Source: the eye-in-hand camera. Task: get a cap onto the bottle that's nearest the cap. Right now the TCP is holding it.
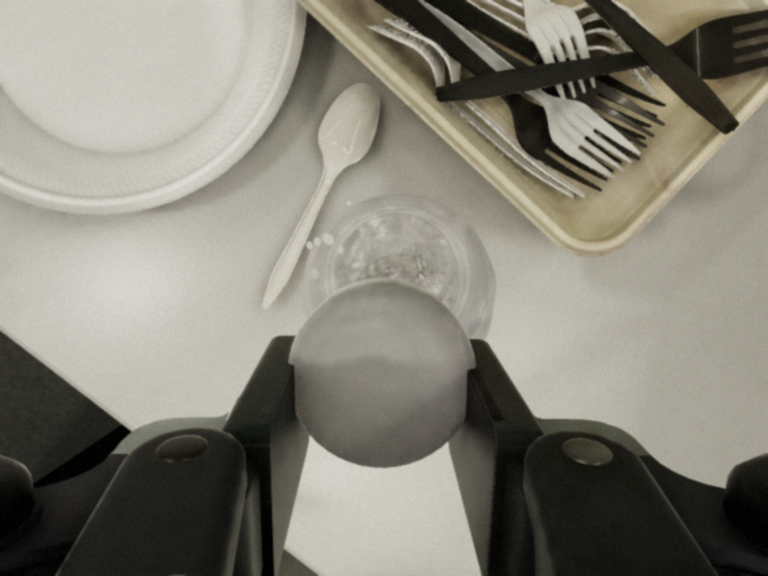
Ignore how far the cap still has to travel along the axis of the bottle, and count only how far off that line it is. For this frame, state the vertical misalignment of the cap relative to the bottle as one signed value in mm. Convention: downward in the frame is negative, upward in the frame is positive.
-6 mm
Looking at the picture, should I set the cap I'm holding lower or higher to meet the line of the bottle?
higher
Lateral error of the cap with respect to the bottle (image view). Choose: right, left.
Left
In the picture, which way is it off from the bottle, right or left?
left
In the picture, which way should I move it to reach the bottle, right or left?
right
